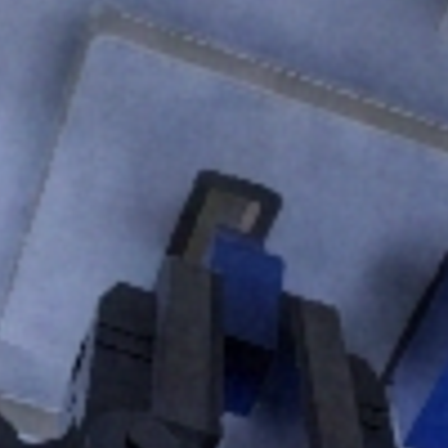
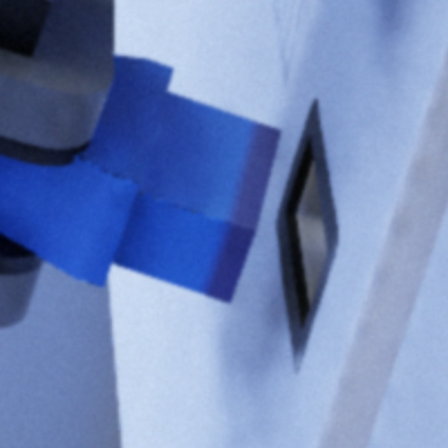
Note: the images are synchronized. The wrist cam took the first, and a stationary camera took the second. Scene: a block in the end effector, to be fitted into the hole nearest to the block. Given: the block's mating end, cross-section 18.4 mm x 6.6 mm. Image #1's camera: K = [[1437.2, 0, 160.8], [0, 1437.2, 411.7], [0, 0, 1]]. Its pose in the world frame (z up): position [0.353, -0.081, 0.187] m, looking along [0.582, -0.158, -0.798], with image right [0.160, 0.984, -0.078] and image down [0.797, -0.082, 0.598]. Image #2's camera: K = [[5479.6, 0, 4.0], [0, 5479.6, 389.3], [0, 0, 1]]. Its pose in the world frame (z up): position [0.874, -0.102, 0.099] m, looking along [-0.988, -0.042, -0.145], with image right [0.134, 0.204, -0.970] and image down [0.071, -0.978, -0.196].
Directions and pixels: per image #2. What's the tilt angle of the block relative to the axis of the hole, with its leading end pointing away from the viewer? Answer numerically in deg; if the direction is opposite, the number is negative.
-8
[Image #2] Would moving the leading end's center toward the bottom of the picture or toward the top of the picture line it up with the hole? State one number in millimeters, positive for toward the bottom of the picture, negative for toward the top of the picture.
0.4
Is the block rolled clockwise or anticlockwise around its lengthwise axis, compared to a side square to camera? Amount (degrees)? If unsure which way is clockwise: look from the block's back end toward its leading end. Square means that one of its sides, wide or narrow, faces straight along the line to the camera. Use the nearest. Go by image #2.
clockwise, 27 degrees
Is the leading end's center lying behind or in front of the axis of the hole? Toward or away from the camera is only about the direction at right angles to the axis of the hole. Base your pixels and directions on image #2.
in front
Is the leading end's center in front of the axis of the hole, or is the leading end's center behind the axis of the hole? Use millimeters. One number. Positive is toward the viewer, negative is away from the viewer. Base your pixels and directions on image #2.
3.0
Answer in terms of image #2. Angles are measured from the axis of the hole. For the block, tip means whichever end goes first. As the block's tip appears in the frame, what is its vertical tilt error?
Tip tilted down
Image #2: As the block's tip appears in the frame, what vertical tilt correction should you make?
Tip tilted up
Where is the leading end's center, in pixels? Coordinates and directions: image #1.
[216, 290]
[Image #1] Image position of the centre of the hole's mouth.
[212, 254]
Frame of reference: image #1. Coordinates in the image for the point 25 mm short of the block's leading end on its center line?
[227, 370]
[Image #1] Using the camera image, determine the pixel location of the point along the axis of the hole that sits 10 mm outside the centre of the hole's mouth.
[208, 293]
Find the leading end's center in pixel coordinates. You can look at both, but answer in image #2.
[256, 215]
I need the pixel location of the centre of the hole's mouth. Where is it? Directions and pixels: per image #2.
[305, 230]
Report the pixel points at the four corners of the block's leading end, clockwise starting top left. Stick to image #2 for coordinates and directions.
[282, 129], [256, 232], [230, 304], [257, 199]
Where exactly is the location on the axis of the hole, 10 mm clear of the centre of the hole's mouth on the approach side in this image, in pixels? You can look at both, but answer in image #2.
[182, 205]
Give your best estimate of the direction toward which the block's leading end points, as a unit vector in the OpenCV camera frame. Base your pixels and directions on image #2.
[0.95, 0.32, 0.01]
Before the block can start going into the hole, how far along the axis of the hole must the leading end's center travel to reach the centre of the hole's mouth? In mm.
4.6 mm
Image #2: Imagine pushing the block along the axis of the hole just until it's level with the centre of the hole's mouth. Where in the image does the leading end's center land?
[314, 227]
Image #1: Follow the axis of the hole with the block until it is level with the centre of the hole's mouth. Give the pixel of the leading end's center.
[218, 272]
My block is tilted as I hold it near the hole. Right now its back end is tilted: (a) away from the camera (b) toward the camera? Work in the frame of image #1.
b
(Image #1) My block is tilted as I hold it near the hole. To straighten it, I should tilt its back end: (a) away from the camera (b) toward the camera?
a
